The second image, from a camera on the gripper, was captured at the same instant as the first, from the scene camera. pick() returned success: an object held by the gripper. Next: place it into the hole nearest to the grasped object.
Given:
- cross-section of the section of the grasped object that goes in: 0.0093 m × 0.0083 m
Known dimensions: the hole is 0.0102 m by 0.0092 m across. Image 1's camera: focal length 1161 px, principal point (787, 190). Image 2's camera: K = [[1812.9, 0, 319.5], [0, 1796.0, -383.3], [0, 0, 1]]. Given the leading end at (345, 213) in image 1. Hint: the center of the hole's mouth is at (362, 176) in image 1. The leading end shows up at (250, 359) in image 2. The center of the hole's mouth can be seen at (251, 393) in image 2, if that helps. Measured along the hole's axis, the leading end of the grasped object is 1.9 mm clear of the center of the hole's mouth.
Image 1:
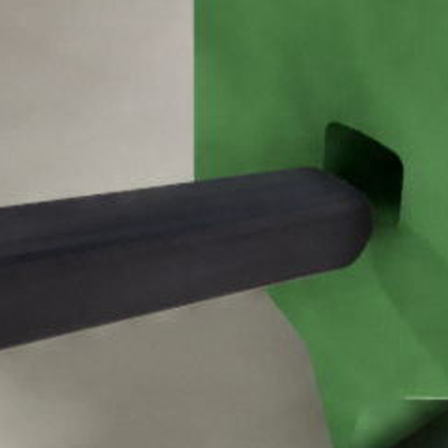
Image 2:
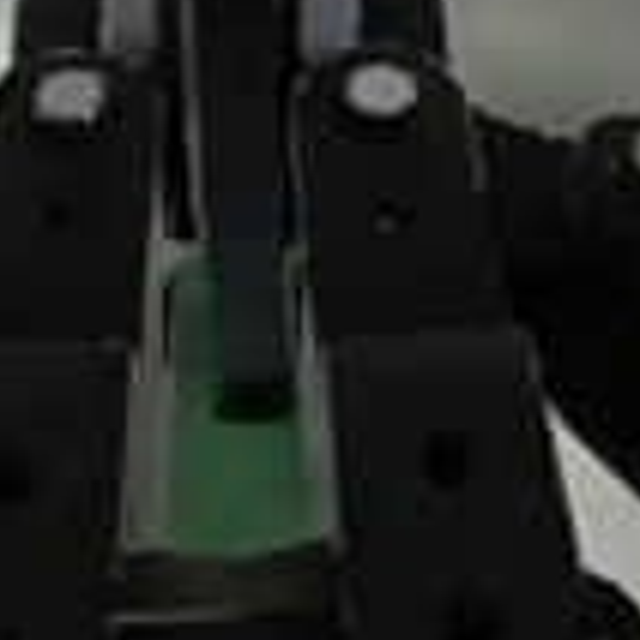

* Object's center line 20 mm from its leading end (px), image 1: (158, 248)
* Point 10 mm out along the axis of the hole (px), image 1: (277, 210)
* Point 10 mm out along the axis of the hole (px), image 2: (248, 331)
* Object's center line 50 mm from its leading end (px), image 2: (241, 93)
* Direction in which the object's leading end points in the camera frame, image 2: [0.00, 0.81, 0.59]
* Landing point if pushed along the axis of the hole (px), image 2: (251, 370)
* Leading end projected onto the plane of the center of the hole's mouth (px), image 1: (360, 206)

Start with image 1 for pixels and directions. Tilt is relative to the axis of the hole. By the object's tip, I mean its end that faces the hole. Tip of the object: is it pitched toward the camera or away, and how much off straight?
Away, 7°

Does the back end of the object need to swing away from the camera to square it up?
Yes

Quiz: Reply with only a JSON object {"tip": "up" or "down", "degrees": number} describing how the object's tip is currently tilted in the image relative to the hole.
{"tip": "down", "degrees": 9}

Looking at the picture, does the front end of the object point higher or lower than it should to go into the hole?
lower

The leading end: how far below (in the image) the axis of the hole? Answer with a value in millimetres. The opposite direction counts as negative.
2.7

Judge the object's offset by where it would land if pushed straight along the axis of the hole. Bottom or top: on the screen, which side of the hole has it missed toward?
bottom

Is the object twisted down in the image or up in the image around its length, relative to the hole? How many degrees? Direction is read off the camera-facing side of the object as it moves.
Up, 1°

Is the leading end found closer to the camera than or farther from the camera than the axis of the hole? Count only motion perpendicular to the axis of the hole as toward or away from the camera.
Farther

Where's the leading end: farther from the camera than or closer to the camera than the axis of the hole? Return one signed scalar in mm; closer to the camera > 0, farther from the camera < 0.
-2.2

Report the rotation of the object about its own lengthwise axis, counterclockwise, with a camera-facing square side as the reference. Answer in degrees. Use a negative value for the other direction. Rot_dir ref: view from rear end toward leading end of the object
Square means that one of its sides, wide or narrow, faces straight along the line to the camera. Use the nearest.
-32

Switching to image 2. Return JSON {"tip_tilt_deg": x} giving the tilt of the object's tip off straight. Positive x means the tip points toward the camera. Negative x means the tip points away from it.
{"tip_tilt_deg": -12}

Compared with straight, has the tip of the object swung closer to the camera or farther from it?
farther

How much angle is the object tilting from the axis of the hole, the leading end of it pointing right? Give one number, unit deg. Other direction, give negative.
0
